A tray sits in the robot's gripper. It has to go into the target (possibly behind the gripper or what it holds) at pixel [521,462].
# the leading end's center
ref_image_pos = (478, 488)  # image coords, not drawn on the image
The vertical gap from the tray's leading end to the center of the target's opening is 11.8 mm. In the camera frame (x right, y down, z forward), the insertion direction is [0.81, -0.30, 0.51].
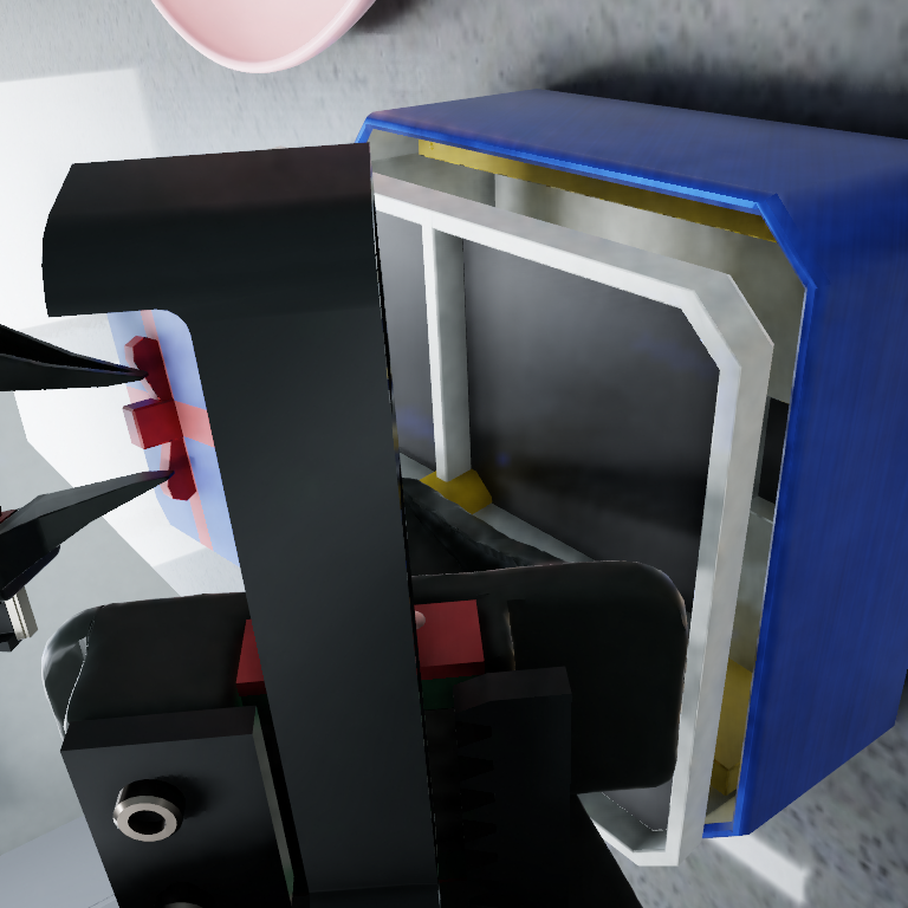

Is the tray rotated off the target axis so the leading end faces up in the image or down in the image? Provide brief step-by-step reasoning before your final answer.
Leading end at (478, 488)
10 mm back along its center line: (438, 511)
If it were straight, that would be at (434, 506)
The difference has a component of 6.8 px down in the image
At about 5.58 px/mm, that's 6.8 / 5.58 = 1.2 mm
Its back end leans asin(1.2 / 10) = 7° that way, so its leading end points up in the image
Answer: up
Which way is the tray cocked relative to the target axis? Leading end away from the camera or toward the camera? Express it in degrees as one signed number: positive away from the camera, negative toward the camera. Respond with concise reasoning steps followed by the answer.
If it were straight, the tray would be seen about 59° from end-on
It's seen about 55° from end-on
Its back end leans 59 - 55 = 4° toward the camera, so its leading end points away from the camera
Answer: +4
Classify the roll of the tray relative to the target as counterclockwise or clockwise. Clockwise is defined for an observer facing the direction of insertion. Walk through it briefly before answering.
Across its leading end, its midline runs from (468, 195) to (485, 701)
Matched to the target, that would run from (455, 192) to (495, 708)
So it's rolled about 3° clockwise
Answer: clockwise
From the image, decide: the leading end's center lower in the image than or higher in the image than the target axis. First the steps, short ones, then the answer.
Leading end at (478, 488), target at (521, 462)
Gap along the axis ≈ 11.8 mm
Pushed straight in, it lands at (527, 469)
Its miss has a component of 8.7 px down in the image
Scale that way ≈ 5.23 px/mm
Offset = 8.7 / 5.23 = 1.7 mm
Answer: lower
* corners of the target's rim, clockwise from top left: (346, 120), (814, 224), (726, 862), (382, 575)
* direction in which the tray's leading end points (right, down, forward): [0.72, -0.39, 0.57]
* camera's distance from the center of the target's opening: 19.0 cm
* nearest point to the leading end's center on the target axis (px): (472, 481)
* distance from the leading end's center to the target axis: 1.9 mm
